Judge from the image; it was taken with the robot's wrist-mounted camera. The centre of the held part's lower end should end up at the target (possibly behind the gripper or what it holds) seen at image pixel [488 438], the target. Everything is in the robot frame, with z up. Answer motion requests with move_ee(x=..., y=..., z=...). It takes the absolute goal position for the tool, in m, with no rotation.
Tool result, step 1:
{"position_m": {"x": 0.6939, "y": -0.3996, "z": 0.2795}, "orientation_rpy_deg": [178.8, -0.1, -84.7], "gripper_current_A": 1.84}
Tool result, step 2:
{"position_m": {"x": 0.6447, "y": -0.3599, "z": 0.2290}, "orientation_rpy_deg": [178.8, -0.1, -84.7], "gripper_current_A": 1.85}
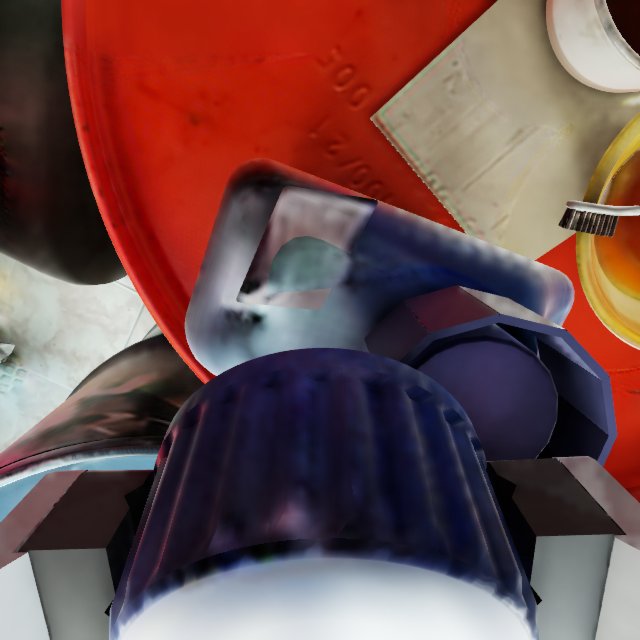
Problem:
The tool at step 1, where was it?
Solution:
{"x": 0.6939, "y": -0.3996, "z": 0.2795}
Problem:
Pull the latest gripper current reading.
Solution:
1.85 A
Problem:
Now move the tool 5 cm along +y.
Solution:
move_ee(x=0.6447, y=-0.3099, z=0.2290)
